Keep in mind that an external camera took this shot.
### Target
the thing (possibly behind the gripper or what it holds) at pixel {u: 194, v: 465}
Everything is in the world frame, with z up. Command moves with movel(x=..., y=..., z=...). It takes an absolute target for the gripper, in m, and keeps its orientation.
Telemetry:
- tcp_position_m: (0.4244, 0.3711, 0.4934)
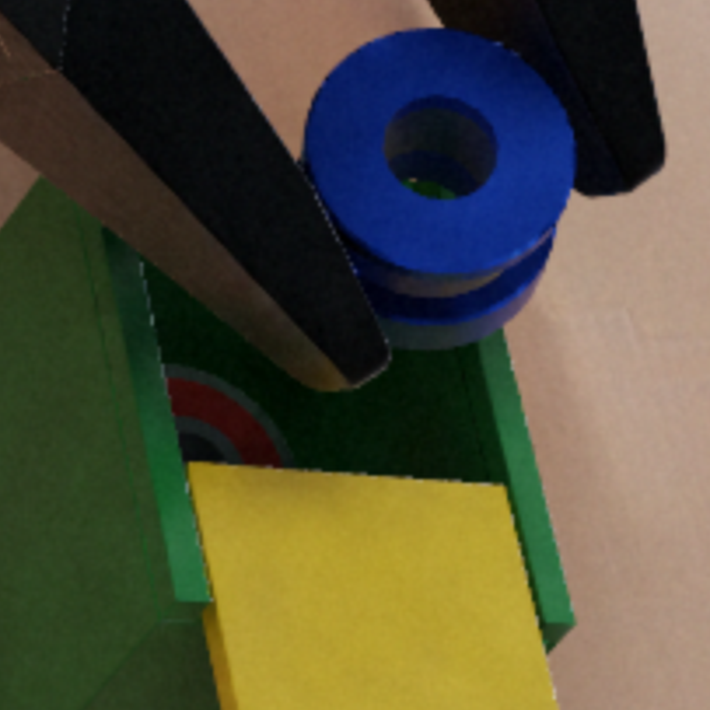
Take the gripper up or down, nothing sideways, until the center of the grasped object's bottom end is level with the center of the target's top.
movel(x=0.4244, y=0.3711, z=0.4612)

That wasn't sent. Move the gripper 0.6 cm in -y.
movel(x=0.4244, y=0.3651, z=0.4934)
